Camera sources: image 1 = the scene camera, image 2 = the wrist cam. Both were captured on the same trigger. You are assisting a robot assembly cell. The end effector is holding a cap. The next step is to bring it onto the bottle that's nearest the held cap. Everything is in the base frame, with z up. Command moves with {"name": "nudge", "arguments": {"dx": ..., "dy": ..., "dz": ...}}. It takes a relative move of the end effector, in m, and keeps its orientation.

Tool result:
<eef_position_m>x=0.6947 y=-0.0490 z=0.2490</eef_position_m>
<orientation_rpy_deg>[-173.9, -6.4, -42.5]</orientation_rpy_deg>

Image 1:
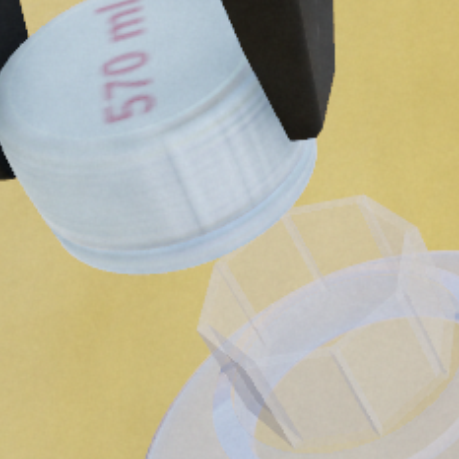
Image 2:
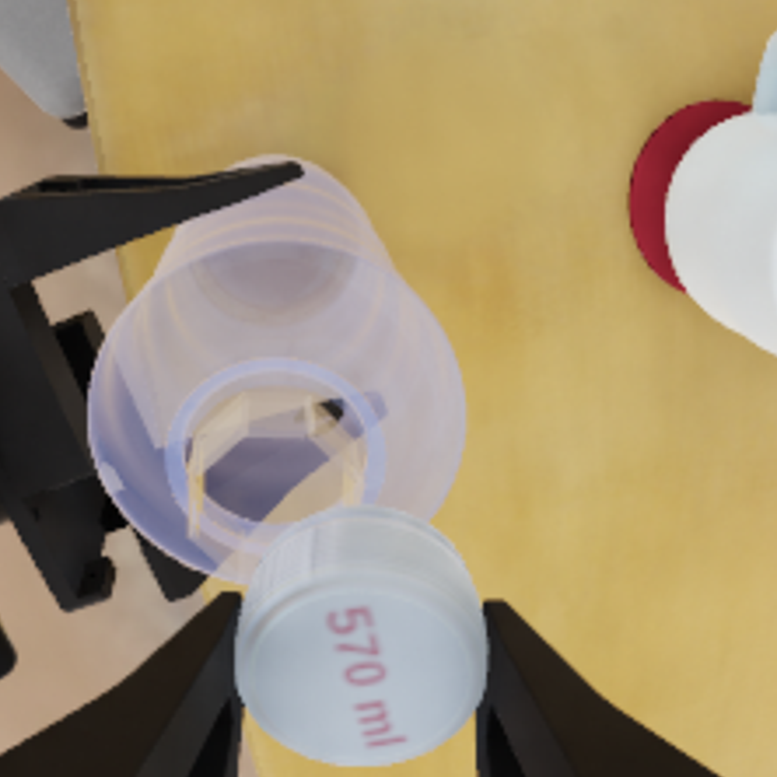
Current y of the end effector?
-0.0490 m
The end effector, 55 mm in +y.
{"name": "nudge", "arguments": {"dx": 0.0000, "dy": 0.0550, "dz": 0.0000}}
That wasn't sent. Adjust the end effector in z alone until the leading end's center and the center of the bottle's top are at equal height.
{"name": "nudge", "arguments": {"dx": 0.0000, "dy": 0.0000, "dz": -0.0102}}
